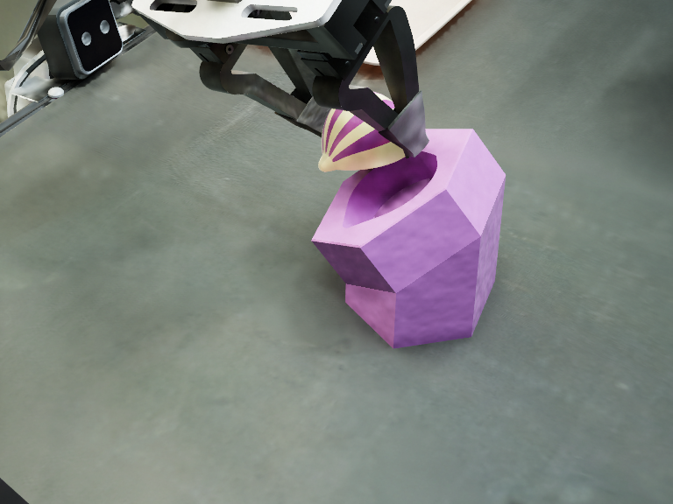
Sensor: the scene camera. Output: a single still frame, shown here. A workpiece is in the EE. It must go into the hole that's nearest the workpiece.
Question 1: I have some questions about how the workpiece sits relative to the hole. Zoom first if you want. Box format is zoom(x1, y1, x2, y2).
zoom(290, 50, 510, 270)
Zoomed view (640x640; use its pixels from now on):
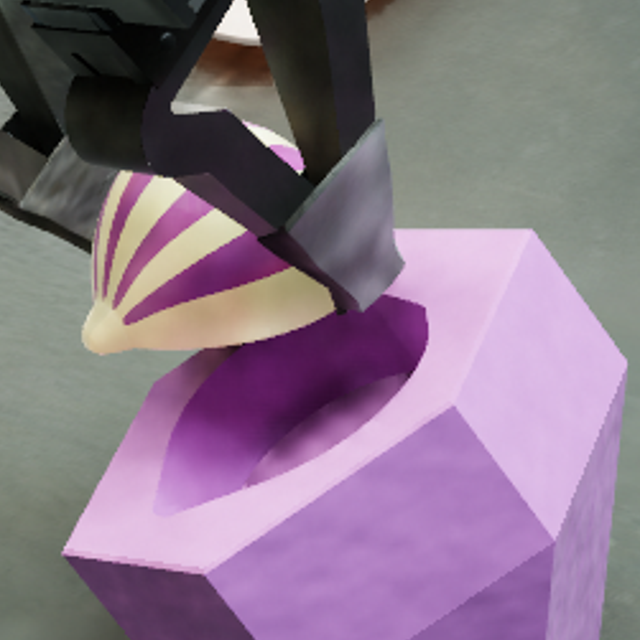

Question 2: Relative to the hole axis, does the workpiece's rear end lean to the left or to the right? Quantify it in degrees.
right, 19°

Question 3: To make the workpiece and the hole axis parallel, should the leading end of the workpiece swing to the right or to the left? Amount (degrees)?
right, 19°

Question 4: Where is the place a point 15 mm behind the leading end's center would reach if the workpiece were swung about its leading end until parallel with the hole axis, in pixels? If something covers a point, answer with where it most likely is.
(184, 225)

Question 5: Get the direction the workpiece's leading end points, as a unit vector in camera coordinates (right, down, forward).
[0.27, 0.86, 0.44]

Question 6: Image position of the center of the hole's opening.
(292, 391)

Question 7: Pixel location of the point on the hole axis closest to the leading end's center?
(260, 349)

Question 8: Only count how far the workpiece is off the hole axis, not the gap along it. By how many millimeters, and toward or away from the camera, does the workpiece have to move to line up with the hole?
30 mm toward the camera.

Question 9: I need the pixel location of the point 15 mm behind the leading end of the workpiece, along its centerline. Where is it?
(210, 213)

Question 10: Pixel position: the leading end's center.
(233, 291)

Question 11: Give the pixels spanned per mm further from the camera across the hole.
2.2
